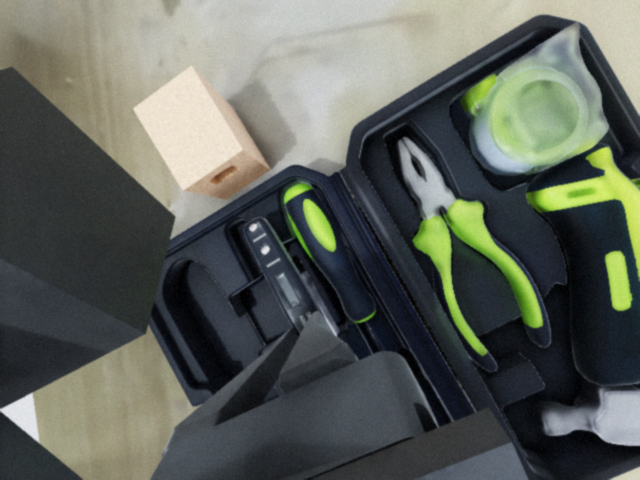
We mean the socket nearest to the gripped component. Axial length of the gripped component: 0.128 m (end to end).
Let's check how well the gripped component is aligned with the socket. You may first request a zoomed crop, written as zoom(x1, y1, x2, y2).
zoom(160, 100, 350, 290)
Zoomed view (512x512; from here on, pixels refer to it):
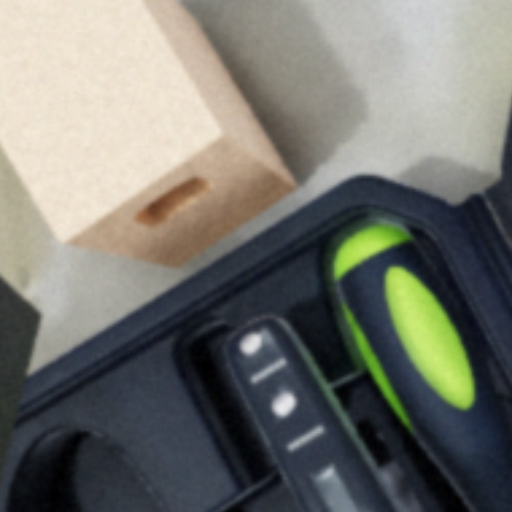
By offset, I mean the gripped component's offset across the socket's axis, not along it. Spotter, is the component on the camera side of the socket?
Yes
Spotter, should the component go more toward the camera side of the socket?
No
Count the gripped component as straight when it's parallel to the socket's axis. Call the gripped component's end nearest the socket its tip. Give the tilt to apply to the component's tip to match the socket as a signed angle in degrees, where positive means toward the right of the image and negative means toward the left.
-2°
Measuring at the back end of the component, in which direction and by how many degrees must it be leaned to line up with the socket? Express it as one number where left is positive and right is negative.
-2°
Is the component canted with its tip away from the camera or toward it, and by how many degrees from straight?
Tip away from the camera, 8°
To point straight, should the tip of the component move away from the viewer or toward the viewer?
toward
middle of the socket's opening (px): [173, 202]
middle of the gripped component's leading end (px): [249, 326]
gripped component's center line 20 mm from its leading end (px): [294, 405]
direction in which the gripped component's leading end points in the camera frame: [-0.50, -0.85, 0.16]
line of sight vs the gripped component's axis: 71°
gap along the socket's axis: 32.9 mm
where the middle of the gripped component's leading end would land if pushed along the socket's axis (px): [170, 196]
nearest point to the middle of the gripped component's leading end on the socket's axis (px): [251, 329]
